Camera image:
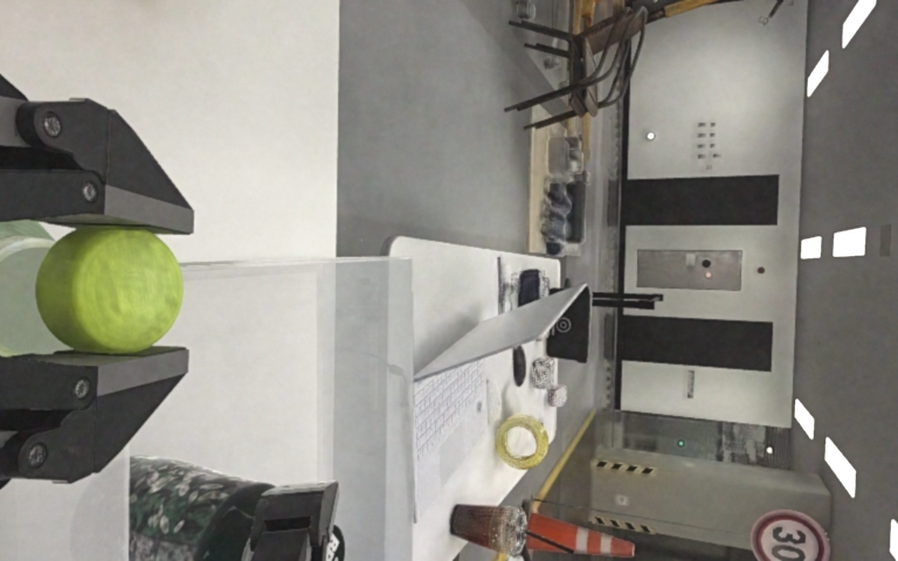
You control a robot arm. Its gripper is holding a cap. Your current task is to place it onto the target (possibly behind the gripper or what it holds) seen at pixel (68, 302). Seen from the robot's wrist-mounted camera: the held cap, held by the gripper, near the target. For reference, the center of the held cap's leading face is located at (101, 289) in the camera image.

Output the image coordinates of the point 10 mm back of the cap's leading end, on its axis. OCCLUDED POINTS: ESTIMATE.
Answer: (130, 289)

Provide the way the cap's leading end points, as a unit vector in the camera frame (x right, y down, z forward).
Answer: [-0.91, 0.00, 0.41]

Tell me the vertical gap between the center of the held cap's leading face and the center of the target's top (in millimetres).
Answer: 4 mm

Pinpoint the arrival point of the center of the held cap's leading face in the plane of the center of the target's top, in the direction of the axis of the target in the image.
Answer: (89, 288)

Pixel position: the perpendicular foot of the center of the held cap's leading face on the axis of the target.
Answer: (80, 303)

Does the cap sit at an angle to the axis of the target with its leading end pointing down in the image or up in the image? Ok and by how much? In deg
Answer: Down, 1 degree

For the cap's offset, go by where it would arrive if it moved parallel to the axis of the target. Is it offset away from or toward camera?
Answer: Away

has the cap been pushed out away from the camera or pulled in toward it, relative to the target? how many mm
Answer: pushed out away from the camera, 5 mm

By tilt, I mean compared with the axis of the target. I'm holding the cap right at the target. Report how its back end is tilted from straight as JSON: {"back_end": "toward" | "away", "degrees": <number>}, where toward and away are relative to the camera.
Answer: {"back_end": "toward", "degrees": 3}

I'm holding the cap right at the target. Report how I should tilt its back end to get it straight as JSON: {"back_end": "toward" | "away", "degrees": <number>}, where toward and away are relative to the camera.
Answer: {"back_end": "away", "degrees": 3}
